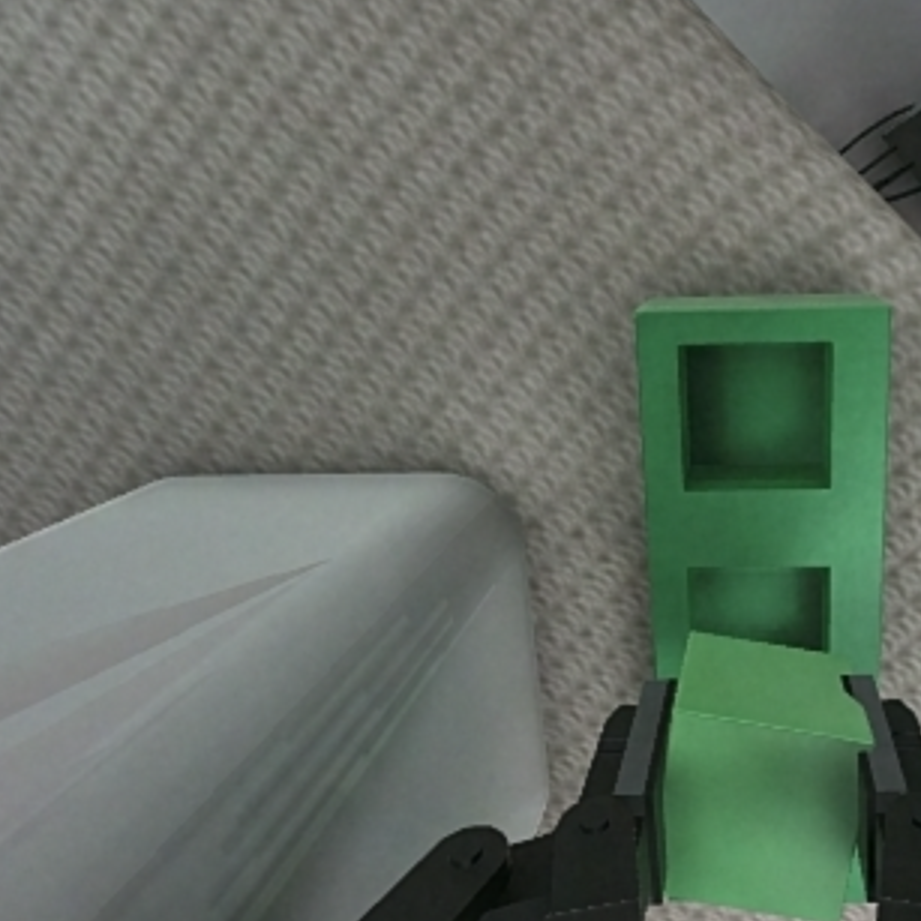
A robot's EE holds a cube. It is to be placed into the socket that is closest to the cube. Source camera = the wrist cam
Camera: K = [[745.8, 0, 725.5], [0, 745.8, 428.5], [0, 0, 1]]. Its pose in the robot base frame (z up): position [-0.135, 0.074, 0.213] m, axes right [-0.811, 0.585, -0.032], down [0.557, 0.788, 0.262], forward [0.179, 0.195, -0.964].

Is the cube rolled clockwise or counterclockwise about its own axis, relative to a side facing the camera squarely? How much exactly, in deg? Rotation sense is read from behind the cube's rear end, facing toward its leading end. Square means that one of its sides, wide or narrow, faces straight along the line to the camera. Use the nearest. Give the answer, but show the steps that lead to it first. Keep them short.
Across its leading end, its midline runs from (678, 704) to (836, 731)
Square to the camera, that would run from (677, 716) to (837, 718)
So it's rolled about 9° clockwise
=> 9 degrees clockwise
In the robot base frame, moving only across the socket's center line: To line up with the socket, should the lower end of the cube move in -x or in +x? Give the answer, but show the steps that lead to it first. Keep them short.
Move right ≈ 0.8 mm, along [-0.83, 0.56, 0.00]
Move away from the camera ≈ -2.1 mm, along [0.56, 0.83, 0.00]
x: 0.8 × -0.83 + -2.1 × 0.56 = -1.8 mm
=> -x
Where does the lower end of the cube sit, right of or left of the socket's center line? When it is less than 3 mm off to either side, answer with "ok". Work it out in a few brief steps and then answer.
Leading end at (757, 717), socket at (759, 630)
Gap along the axis ≈ 34.0 mm
Pushed straight in, it lands at (756, 637)
Its miss has a component of 2.9 px left
Scale that way ≈ 3.72 px/mm
Offset = 2.9 / 3.72 = 0.8 mm
=> ok
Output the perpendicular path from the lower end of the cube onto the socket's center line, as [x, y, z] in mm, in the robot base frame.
[-1.8, -1.3, 0.0]
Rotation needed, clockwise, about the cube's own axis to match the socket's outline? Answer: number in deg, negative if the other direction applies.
-10
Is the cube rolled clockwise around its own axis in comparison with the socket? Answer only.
yes
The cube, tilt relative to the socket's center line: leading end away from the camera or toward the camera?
away
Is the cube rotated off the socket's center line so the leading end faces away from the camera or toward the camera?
away
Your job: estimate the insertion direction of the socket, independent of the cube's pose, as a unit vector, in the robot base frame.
[0.00, 0.00, -1.00]
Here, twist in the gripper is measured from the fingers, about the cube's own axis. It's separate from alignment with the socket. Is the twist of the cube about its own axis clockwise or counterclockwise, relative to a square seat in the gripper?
clockwise
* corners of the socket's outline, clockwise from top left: (686, 567), (830, 565), (829, 691), (691, 692)
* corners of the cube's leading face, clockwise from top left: (690, 629), (850, 655), (823, 804), (667, 778)
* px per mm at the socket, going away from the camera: 3.3
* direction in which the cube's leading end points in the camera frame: [0.04, -0.12, 0.99]
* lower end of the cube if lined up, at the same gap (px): (760, 709)
